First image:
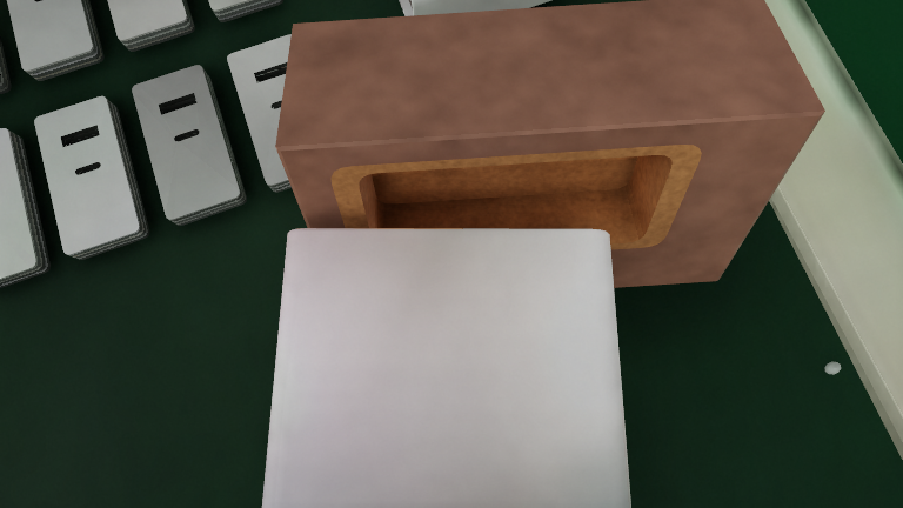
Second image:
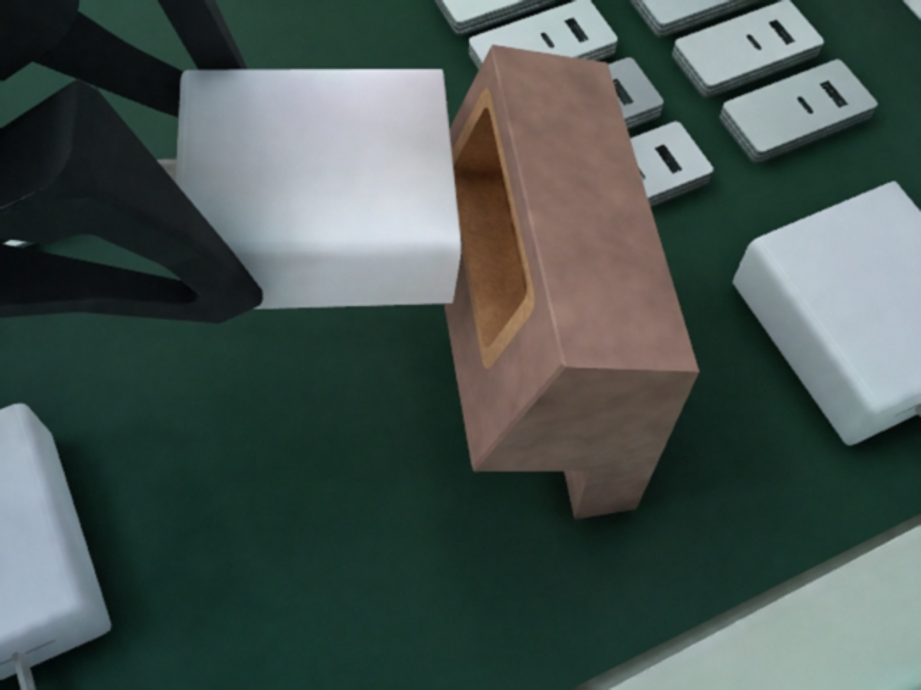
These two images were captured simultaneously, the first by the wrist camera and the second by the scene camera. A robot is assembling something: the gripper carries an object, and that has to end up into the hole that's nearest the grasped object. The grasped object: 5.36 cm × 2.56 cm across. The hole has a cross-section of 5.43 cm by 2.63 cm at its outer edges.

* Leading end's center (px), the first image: [448, 252]
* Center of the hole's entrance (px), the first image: [512, 211]
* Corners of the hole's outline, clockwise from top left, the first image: [355, 174], [677, 153], [642, 242], [377, 259]
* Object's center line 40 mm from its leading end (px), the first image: [447, 488]
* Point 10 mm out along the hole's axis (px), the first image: [518, 256]
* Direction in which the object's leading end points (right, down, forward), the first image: [0.00, -0.95, 0.31]
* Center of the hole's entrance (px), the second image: [486, 226]
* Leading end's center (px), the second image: [447, 185]
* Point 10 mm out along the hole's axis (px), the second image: [446, 222]
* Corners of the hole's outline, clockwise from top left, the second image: [487, 101], [529, 293], [484, 353], [450, 170]
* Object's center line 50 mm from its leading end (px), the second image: [236, 188]
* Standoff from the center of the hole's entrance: 7 mm
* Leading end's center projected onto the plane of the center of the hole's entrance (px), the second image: [475, 188]
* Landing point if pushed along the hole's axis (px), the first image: [446, 220]
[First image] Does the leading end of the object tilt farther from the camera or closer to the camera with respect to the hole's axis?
Closer
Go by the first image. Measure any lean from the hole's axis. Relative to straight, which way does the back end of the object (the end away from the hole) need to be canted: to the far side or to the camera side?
Camera side
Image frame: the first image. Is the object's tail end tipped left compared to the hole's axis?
Yes
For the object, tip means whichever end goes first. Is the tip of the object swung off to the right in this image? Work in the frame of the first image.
Yes.
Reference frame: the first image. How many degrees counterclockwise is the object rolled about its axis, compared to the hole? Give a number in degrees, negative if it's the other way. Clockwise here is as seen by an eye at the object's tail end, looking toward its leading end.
-2
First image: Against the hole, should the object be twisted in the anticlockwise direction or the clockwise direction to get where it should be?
anticlockwise
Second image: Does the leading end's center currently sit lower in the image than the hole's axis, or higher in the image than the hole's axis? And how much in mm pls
Higher, 9 mm
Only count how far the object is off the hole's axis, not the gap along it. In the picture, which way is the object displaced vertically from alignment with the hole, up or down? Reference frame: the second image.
Up
